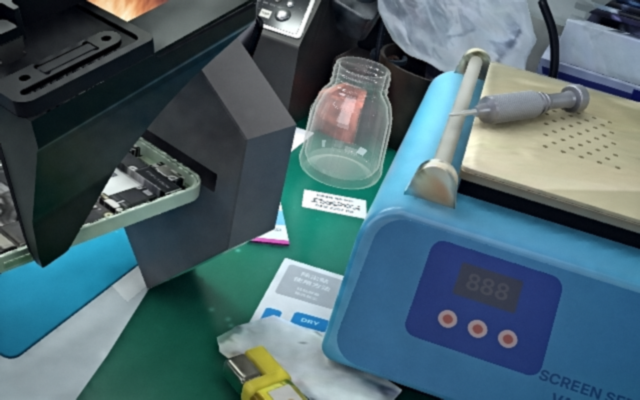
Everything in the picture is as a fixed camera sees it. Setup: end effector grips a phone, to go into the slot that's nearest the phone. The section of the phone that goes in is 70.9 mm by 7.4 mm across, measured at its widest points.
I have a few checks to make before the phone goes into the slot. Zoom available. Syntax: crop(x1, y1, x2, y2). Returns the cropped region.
crop(0, 30, 300, 330)
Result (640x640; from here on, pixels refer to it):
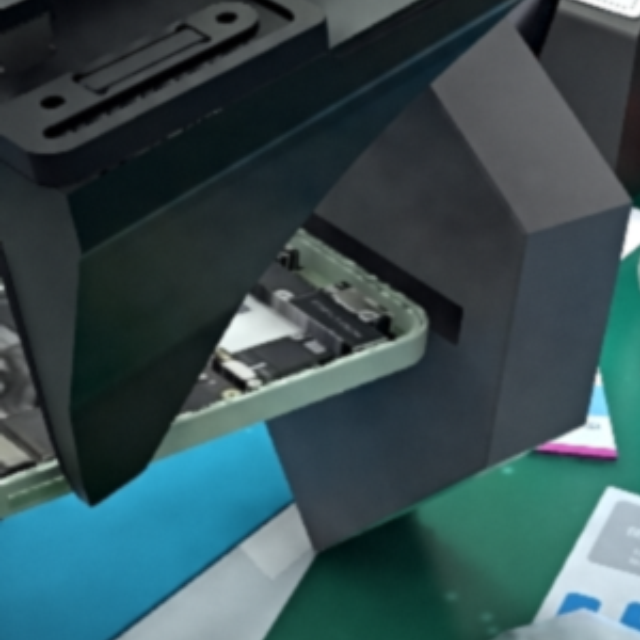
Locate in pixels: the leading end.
(340, 267)
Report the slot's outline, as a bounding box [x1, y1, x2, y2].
[245, 170, 463, 347]
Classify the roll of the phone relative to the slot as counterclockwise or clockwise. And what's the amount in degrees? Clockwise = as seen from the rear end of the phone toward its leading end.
clockwise, 1°
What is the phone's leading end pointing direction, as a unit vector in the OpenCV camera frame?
[0.61, -0.27, 0.74]
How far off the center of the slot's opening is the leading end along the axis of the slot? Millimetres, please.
2 mm
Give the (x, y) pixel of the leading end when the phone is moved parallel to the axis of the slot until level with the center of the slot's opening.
(348, 265)
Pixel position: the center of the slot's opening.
(348, 255)
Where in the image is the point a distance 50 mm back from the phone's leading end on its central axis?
(149, 324)
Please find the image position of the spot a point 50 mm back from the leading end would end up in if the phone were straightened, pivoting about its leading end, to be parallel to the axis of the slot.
(146, 324)
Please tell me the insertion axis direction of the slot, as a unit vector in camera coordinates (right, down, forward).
[0.63, -0.27, 0.73]
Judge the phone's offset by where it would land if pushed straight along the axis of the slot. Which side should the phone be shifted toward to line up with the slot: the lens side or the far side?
the lens side
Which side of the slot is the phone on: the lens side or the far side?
the far side
